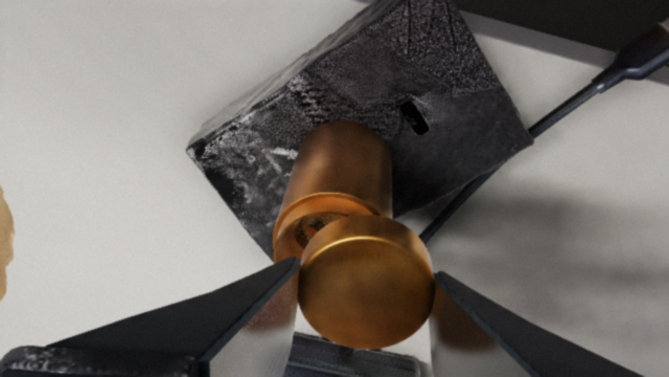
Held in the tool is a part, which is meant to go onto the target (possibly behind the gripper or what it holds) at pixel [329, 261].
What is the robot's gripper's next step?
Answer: Tilt the part's back end 3° to the far side, pivoting on its leading end. Move the part 9.6 mm left and 2.7 mm to the far side. Then guide it straight on.
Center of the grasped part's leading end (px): [365, 272]
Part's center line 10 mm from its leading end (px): [365, 295]
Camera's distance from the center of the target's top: 16.6 cm
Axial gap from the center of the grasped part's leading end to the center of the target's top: 7.1 mm
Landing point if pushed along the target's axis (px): [366, 256]
